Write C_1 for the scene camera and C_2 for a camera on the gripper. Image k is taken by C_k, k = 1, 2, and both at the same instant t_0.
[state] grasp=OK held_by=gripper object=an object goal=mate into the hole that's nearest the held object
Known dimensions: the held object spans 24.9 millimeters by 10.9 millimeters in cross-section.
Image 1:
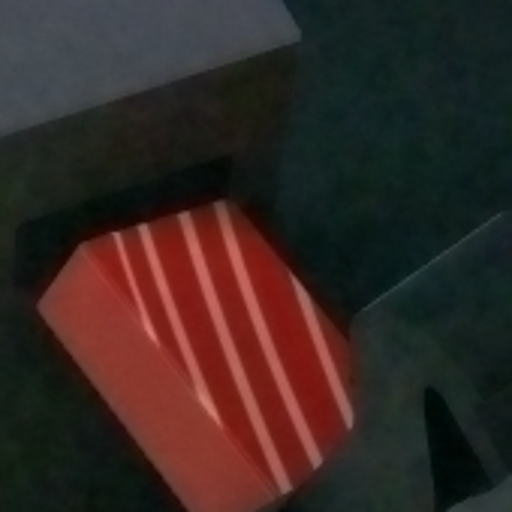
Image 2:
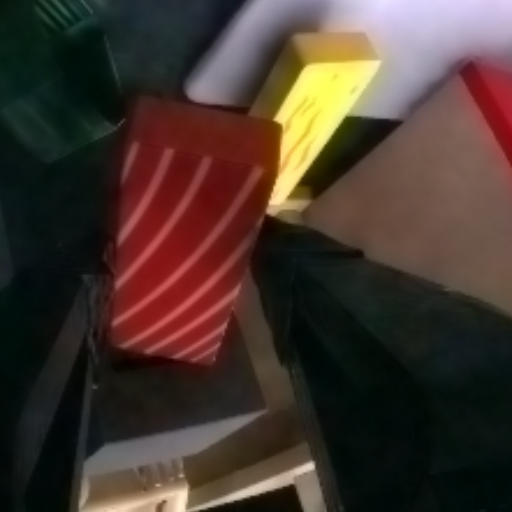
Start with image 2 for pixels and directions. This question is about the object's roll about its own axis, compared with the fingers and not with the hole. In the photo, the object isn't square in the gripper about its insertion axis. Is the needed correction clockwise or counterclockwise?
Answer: Counterclockwise
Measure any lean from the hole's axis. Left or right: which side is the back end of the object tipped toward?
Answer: Left
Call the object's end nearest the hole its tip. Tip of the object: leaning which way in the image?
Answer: Right
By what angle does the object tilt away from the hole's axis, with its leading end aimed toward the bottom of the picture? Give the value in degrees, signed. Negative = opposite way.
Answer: 3
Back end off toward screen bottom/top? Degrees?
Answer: Toward screen top, 3°
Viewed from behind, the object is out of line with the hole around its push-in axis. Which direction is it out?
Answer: Clockwise
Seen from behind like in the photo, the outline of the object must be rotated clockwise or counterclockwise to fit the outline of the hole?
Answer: counterclockwise
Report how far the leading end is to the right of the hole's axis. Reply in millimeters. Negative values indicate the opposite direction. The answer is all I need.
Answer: 0.5
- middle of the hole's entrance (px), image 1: [123, 220]
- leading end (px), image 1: [133, 248]
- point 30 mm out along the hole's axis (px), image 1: [240, 445]
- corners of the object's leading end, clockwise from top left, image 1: [77, 238], [231, 193], [185, 257], [30, 307]
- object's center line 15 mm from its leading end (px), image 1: [215, 354]
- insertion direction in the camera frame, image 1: [-0.45, -0.64, 0.62]
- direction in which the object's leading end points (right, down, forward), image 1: [-0.61, -0.66, 0.44]
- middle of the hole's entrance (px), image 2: [157, 342]
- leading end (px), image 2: [164, 337]
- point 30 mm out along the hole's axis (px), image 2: [203, 292]
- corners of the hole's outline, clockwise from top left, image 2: [102, 327], [197, 314], [210, 356], [113, 373]
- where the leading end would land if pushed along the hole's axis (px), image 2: [159, 342]
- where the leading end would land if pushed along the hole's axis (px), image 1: [119, 221]
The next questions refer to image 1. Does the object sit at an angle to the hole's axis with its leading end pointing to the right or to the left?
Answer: left
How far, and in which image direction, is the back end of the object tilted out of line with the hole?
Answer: 10° to the right
